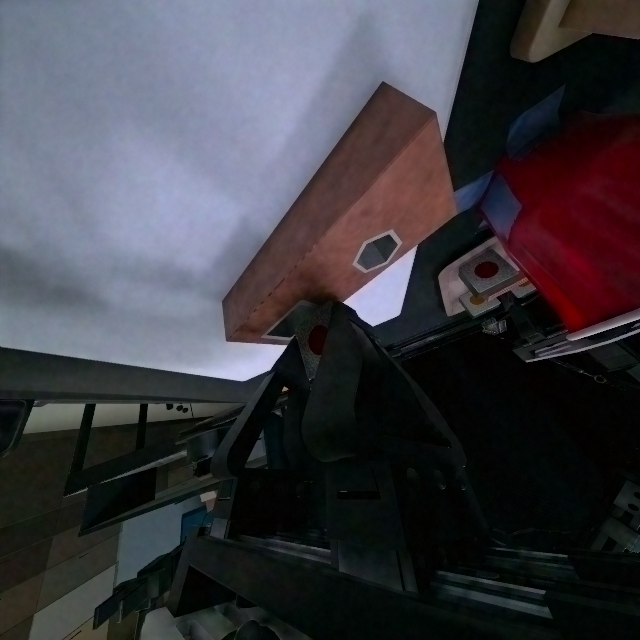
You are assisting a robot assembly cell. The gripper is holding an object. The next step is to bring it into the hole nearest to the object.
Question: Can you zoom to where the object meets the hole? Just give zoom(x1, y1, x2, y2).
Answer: zoom(240, 230, 400, 390)
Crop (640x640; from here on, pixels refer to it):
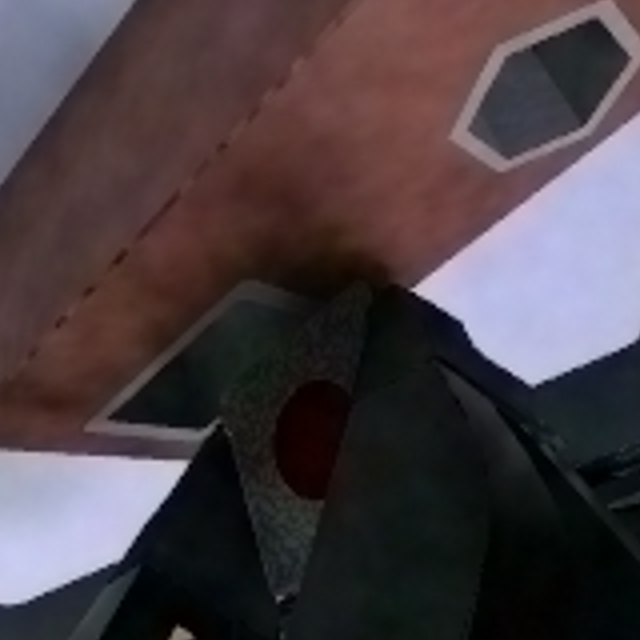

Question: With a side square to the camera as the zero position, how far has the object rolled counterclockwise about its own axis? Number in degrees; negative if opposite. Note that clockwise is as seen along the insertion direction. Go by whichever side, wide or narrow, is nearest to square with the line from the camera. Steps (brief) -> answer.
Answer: Across its leading end, its midline runs from [254, 397] to [399, 285]
Square to the camera, that would run from [225, 383] to [419, 307]
So it's rolled about 33° counterclockwise
Answer: 33

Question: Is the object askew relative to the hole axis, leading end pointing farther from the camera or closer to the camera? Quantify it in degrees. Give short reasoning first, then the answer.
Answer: Leading end at [322, 345]
10 mm back along its center line: [341, 394]
If it were straight, that would be at [340, 394]
The difference has a component of 0.7 px farther from the camera
At about 2.43 px/mm, that's 0.7 / 2.43 = 0.3 mm
Its rear end leans asin(0.3 / 10) = 2° that way, so its leading end points closer to the camera
Answer: 2° closer

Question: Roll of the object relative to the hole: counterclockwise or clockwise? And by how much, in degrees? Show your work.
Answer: Across its leading end, its midline runs from [254, 397] to [399, 285]
Matched to the hole, that would run from [255, 397] to [399, 285]
So it's rolled about 0°
Answer: 0°

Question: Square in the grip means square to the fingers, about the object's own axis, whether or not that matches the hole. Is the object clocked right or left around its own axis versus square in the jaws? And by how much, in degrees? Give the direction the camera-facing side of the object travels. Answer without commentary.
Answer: 3° right

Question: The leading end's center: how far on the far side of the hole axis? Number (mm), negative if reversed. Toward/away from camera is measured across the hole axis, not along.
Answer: -1.6
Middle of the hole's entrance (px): [218, 373]
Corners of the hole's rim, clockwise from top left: [103, 420], [239, 297], [336, 324], [202, 431]
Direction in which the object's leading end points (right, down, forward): [-0.33, -0.84, 0.42]
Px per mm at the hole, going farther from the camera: 2.7
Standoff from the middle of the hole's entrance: 2.2 mm
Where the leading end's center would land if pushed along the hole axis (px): [318, 335]
